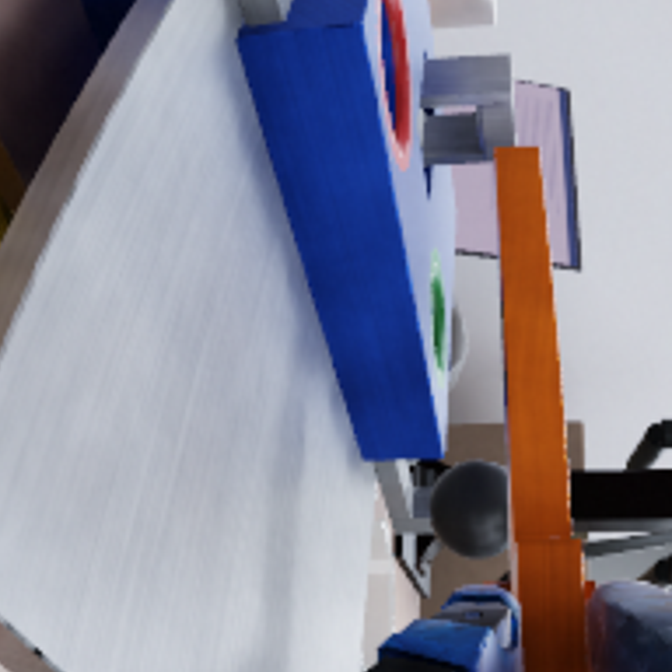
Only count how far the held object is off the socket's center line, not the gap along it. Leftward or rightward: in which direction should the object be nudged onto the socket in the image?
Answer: Leftward
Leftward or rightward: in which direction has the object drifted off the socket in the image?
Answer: Rightward
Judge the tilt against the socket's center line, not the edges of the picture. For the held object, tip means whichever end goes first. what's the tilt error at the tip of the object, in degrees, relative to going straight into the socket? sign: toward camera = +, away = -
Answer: +11.8°
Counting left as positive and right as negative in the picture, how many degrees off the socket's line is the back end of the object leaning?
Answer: -2.6°
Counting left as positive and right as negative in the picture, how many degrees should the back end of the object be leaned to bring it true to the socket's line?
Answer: 2.6°
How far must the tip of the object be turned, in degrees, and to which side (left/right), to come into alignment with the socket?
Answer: 2.6 degrees, right
